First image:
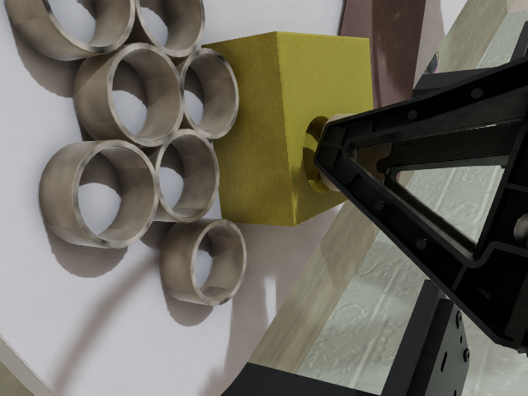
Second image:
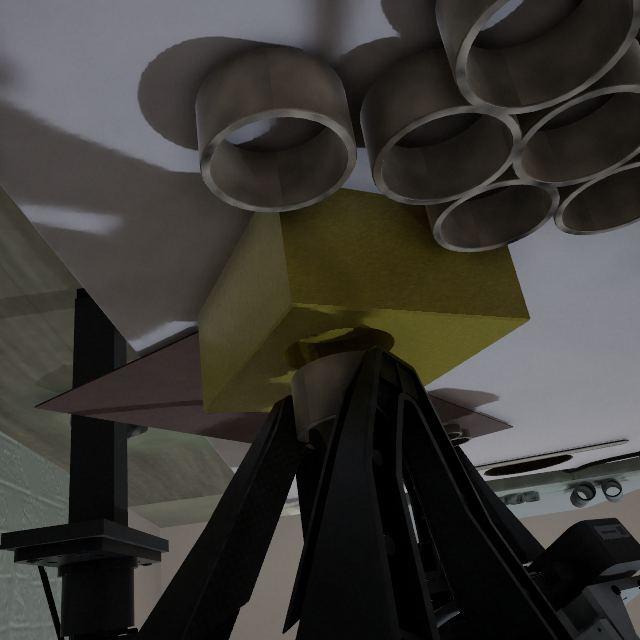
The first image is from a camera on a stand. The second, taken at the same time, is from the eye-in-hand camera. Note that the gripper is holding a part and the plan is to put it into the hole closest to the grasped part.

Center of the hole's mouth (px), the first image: [322, 154]
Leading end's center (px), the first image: [338, 152]
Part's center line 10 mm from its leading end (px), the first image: [365, 153]
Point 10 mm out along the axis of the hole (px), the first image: [349, 153]
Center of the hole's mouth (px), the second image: [338, 351]
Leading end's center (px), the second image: [346, 376]
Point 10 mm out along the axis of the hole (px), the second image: [345, 392]
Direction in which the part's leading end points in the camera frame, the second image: [-0.12, -0.86, 0.49]
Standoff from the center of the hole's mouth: 7 mm
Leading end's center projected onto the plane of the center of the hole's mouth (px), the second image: [342, 350]
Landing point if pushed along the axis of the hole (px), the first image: [321, 153]
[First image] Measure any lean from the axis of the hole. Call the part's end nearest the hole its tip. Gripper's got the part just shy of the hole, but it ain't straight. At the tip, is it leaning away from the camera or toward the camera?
Away
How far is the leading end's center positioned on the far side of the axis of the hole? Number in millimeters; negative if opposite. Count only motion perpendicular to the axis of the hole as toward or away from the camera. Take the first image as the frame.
-1
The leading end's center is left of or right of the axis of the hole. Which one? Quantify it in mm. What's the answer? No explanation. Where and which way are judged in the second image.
Right, 1 mm
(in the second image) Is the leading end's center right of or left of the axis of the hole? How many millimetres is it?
Right, 1 mm
